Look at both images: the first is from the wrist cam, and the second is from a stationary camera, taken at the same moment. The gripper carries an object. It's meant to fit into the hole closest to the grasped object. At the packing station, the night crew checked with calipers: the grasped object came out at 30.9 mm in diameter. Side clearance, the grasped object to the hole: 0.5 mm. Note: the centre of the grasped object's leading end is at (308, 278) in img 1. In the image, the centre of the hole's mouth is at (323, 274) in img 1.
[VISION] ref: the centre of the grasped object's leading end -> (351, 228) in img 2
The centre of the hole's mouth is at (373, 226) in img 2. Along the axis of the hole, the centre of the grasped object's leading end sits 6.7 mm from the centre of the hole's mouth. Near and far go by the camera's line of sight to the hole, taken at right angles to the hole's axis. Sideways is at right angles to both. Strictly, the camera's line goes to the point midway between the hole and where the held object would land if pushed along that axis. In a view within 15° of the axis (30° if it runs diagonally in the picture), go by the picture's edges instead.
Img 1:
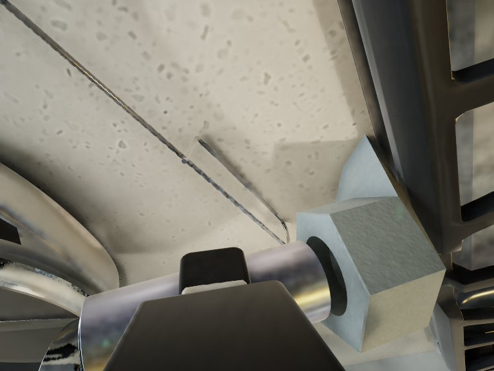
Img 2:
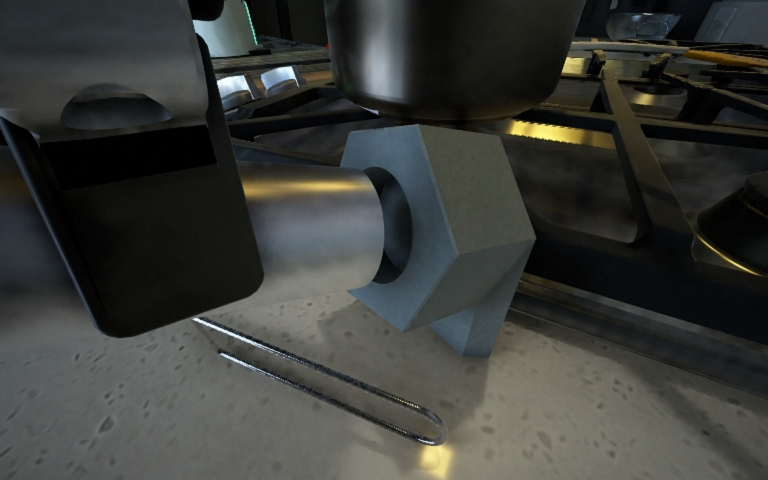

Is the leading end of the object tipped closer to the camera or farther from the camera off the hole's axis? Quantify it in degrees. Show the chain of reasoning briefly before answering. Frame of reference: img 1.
If it were straight, the object would be seen about 70° from end-on
It's seen about 67° from end-on
Its back end leans 70 - 67 = 3° closer to the camera, so its leading end points farther from the camera
Answer: farther, 3°
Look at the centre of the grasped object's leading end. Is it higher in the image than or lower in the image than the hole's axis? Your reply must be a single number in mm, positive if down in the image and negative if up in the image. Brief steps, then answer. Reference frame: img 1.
Leading end at (308, 278), hole at (323, 274)
Gap along the axis ≈ 6.7 mm
Pushed straight in, it lands at (323, 274)
Its miss has a component of 0.7 px up in the image
Scale that way ≈ 2.63 px/mm
Offset = 0.7 / 2.63 = 0.3 mm
Answer: -0.3
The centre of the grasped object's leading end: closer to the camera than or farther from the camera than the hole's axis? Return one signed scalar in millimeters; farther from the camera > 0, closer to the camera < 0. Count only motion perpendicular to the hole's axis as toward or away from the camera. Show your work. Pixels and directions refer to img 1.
Img 1: leading end at (308, 278), hole at (323, 274)
Img 2: leading end at (351, 228), hole at (373, 226)
Let g be the gap along the axis, d the offset away from img 1's camera, and s the offset downward in img 1
s ≈ -0.3 mm
In img 1 it looks 6.1 mm out along the axis: 0.92 g + 0.39 d = 6.1
In img 2 it looks -0.1 mm across the axis (down is positive): 0.82 d - 0.57 s = -0.1
Solving: g = 6.8 mm, d = -0.3 mm
Answer: -0.3
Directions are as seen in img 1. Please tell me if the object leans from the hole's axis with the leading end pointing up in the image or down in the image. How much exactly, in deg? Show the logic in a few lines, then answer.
Leading end at (308, 278)
50 mm back along its center line: (183, 317)
If it were straight, that would be at (183, 318)
The difference has a component of 0.7 px up in the image
At about 3.01 px/mm, that's 0.7 / 3.01 = 0.2 mm
Its back end leans asin(0.2 / 50) = 0° that way
Answer: 0°
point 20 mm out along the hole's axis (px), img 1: (278, 289)
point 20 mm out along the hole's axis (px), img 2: (303, 234)
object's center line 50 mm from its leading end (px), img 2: (90, 244)
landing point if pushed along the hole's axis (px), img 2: (373, 226)
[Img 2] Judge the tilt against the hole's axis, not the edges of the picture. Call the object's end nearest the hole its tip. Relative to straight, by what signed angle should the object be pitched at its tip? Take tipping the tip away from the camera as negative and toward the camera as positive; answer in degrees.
-2°
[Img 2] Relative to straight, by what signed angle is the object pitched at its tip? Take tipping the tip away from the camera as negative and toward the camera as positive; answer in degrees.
+2°
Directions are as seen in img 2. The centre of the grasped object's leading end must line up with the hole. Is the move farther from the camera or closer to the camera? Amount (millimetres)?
closer, 0.4 mm
